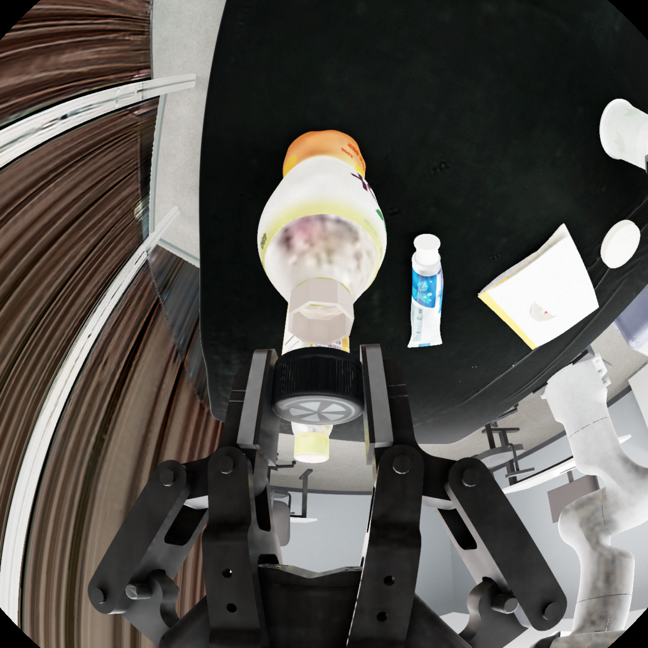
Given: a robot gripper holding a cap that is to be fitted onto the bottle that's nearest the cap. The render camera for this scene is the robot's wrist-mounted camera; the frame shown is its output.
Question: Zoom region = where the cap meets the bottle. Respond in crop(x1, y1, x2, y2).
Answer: crop(250, 250, 450, 450)
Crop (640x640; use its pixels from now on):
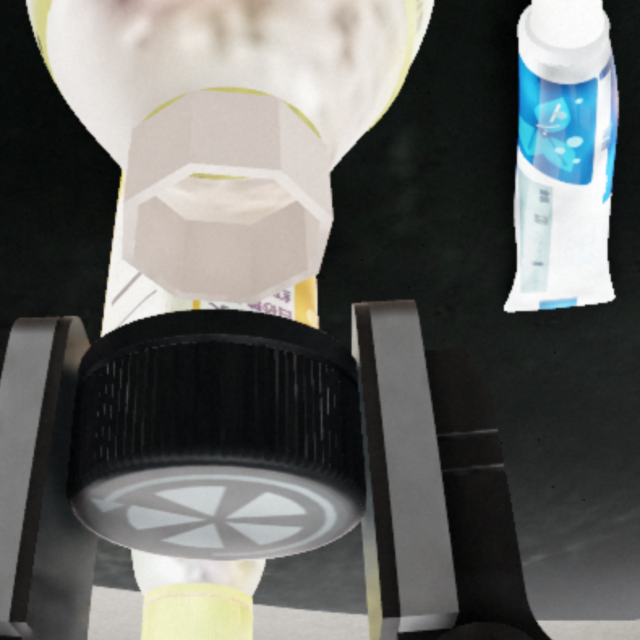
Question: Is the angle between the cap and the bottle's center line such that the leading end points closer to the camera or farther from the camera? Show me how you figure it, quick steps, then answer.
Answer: If it were straight, the cap would be seen about 57° from end-on
It's seen about 62° from end-on
Its rear end leans 62 - 57 = 5° farther from the camera, so its leading end points closer to the camera
So: Closer
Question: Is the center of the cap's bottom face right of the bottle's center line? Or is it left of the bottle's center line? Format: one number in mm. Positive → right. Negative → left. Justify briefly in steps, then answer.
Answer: Leading end at [219, 384], bottle at [225, 240]
Gap along the axis ≈ 16.1 mm
Pushed straight on, it lands at [222, 273]
Its miss has a component of 1.6 px left
Scale that way ≈ 8.35 px/mm
Offset = 1.6 / 8.35 = 0.2 mm
So: -0.2
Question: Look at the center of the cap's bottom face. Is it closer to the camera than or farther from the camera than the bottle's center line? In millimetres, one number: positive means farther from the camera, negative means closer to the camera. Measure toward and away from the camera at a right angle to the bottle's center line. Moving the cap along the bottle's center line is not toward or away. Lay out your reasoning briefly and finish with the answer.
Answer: Leading end at [219, 384], bottle at [225, 240]
Gap along the axis ≈ 16.1 mm
Pushed straight on, it lands at [222, 273]
Its miss has a component of 32.8 px farther from the camera
Scale that way ≈ 5.4 px/mm
Offset = 32.8 / 5.4 = 6.1 mm
So: 6.1
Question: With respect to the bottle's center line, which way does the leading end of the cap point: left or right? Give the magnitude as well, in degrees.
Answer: 0 deg
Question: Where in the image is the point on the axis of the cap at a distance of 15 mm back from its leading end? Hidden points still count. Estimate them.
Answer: [216, 509]
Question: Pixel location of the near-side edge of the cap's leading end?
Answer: [221, 307]
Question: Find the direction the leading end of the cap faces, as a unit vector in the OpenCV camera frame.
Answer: [0.01, -0.80, 0.61]
